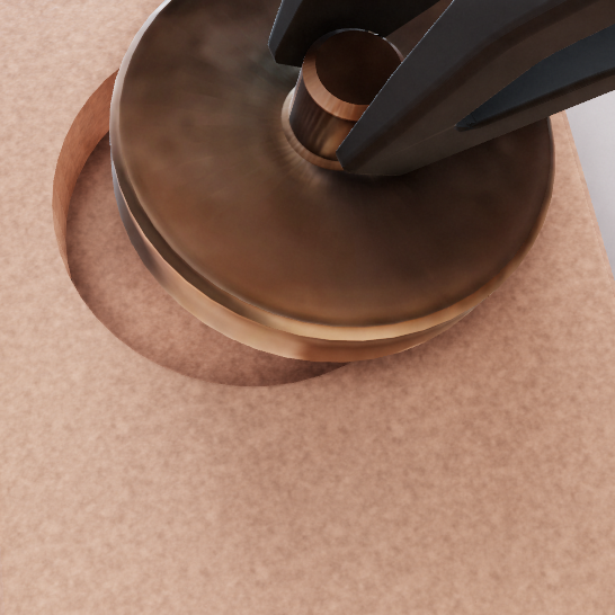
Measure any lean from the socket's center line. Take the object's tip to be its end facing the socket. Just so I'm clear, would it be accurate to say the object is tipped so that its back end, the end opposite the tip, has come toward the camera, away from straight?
No
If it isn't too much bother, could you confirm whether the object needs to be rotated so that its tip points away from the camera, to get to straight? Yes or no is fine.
Yes
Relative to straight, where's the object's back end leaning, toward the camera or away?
It's leaning away from the camera.
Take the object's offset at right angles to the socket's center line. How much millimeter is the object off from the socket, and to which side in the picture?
10.5 mm to the right
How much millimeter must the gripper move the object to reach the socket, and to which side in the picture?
10.5 mm to the left
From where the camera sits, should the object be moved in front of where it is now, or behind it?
in front
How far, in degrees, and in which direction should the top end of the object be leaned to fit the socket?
3° to the left
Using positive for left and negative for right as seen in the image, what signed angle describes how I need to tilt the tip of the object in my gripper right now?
-3°
